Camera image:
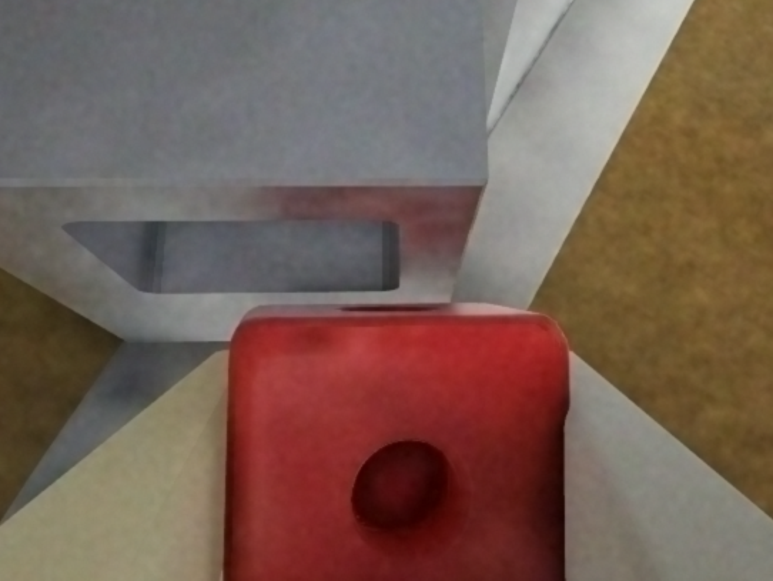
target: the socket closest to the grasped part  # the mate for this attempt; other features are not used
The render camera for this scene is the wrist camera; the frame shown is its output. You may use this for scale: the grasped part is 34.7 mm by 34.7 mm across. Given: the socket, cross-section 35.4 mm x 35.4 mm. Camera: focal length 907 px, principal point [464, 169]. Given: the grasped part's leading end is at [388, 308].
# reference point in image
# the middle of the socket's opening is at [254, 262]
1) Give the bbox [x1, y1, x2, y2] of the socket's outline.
[52, 219, 402, 294]
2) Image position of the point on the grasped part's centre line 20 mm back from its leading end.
[386, 484]
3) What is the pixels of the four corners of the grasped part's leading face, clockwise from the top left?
[244, 303], [494, 301], [572, 315], [232, 319]
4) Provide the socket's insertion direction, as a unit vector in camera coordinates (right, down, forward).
[-0.03, -0.94, 0.34]
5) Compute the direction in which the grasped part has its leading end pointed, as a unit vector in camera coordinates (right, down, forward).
[0.00, -0.99, 0.10]
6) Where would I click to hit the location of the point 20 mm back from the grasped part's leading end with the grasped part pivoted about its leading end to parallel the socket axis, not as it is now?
[387, 489]
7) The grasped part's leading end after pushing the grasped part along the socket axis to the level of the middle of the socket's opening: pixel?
[388, 255]
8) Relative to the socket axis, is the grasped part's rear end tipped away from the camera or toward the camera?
Away
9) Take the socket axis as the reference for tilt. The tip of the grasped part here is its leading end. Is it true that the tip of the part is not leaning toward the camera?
No
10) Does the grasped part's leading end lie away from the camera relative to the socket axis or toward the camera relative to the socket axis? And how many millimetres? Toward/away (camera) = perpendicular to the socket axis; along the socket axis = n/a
4.2 mm toward
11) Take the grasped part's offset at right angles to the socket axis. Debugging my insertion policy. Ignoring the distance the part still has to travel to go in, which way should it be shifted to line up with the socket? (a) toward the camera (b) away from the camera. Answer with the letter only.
b
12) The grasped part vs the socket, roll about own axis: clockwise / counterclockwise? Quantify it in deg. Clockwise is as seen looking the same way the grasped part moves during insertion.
7 deg clockwise
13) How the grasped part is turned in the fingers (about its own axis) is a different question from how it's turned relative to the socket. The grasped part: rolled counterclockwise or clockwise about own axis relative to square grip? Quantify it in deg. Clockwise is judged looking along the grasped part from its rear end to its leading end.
7 deg clockwise
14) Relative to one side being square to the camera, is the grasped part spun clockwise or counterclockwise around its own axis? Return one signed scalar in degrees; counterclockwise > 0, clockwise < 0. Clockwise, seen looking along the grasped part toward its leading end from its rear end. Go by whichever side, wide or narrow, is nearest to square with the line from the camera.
-7
